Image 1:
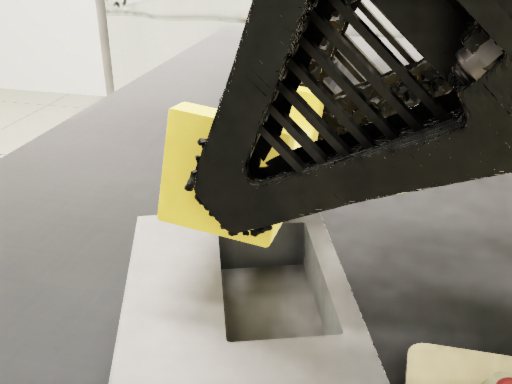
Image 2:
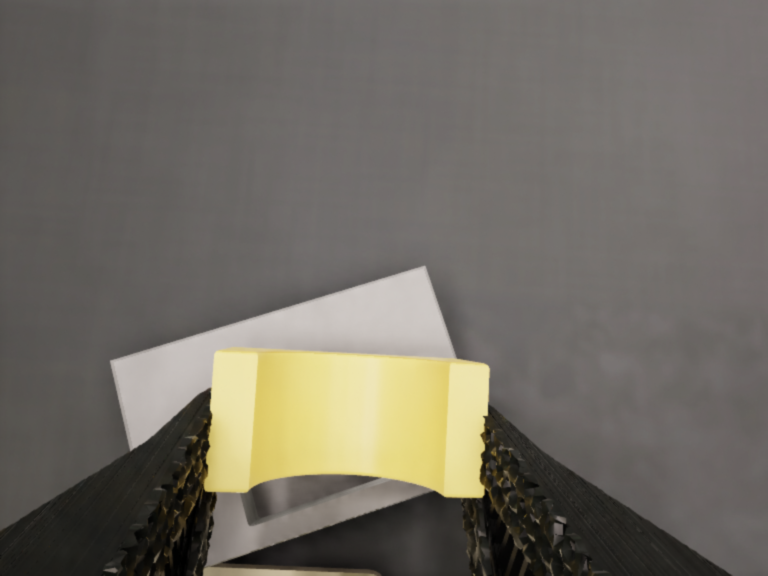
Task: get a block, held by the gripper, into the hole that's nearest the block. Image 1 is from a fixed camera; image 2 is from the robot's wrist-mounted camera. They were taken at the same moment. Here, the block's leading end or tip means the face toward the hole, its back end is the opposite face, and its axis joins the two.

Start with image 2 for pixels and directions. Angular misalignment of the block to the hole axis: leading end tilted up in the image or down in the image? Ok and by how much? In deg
8° up
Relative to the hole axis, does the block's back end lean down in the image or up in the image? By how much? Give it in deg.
8° down
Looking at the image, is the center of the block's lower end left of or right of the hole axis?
Right
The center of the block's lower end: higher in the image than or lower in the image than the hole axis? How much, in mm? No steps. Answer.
9 mm higher
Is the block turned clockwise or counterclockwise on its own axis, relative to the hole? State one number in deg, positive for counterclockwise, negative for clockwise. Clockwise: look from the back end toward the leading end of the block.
-20
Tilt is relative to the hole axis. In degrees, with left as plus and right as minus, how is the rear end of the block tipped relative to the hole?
-6°
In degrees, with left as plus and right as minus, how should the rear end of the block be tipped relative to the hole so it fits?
+6°
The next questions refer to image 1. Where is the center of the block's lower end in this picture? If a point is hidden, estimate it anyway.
(243, 194)
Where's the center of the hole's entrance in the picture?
(271, 272)
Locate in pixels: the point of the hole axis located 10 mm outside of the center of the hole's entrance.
(271, 243)
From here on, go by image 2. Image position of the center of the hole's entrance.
(335, 442)
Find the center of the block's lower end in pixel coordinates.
(342, 409)
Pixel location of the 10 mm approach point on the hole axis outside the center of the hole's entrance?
(333, 443)
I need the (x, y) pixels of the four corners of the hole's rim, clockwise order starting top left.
(222, 424), (416, 362), (449, 460), (248, 527)
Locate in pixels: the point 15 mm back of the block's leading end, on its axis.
(347, 417)
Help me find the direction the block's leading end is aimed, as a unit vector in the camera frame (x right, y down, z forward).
[-0.13, 0.07, 0.99]
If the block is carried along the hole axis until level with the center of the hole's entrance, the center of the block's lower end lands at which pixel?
(345, 411)
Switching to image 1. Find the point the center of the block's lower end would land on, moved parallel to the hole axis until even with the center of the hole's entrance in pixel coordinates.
(245, 264)
